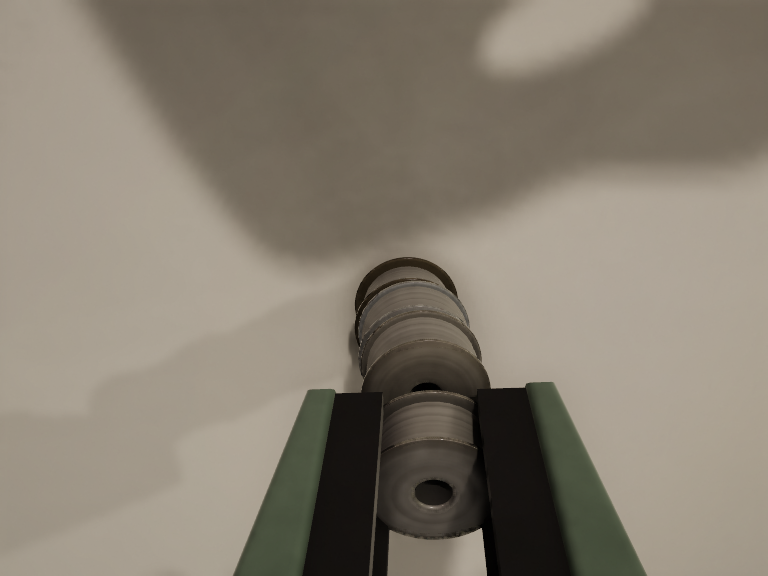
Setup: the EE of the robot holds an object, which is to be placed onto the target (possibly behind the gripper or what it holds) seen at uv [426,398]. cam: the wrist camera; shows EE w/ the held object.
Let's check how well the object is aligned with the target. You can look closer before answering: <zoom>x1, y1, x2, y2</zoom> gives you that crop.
<zoom>250, 260, 540, 550</zoom>
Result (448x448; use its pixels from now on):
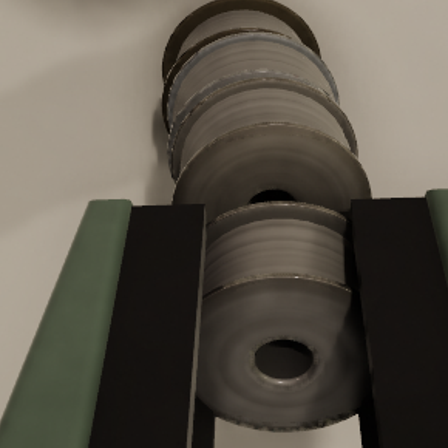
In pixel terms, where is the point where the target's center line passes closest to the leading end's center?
(277, 246)
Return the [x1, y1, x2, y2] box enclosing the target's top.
[172, 127, 373, 295]
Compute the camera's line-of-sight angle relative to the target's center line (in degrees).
36 degrees
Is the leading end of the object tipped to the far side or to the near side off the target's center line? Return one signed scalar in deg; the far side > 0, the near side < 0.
-6
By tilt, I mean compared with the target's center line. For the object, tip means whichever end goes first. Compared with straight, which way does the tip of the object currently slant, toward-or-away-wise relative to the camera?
Toward the camera
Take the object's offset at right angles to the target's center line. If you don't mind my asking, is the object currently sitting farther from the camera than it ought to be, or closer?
farther
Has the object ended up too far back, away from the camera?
Yes
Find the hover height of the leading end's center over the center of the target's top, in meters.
0.0057 m
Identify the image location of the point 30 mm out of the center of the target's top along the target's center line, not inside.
(303, 422)
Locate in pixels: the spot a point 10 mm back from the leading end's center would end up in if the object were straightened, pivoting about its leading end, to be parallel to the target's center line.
(290, 340)
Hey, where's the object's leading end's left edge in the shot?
(178, 284)
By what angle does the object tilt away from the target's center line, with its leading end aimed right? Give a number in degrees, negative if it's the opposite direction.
5
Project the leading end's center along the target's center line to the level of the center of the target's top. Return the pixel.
(276, 243)
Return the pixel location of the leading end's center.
(280, 275)
